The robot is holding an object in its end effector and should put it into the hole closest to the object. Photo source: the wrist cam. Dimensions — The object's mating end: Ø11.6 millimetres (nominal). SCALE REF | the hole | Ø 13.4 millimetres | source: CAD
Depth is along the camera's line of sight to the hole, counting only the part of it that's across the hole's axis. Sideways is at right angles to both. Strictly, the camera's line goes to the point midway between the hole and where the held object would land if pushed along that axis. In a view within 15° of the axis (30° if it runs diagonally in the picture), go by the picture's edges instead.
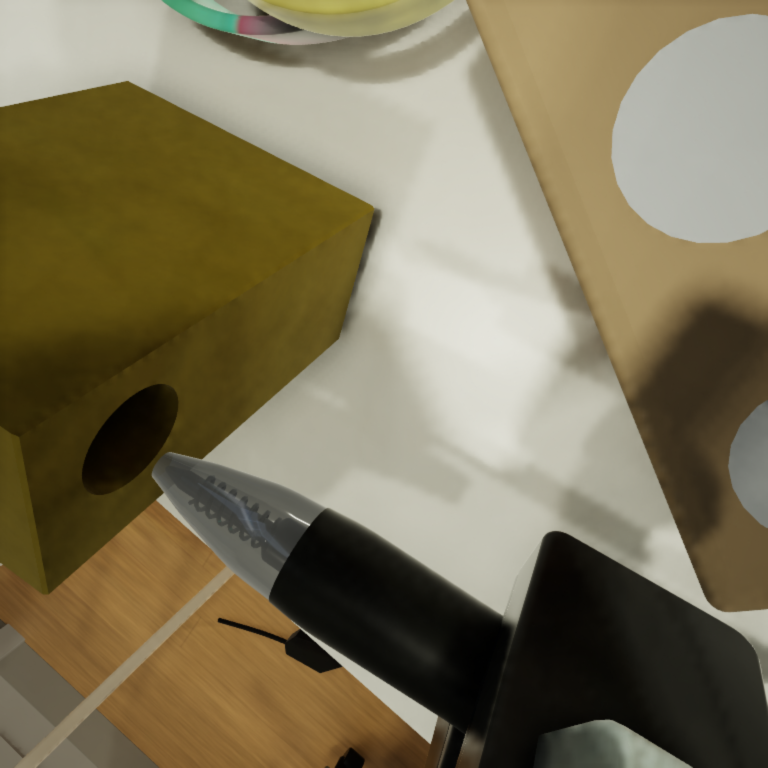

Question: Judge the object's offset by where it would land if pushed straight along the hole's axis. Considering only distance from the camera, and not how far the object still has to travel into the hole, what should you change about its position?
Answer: Move it closer to the camera
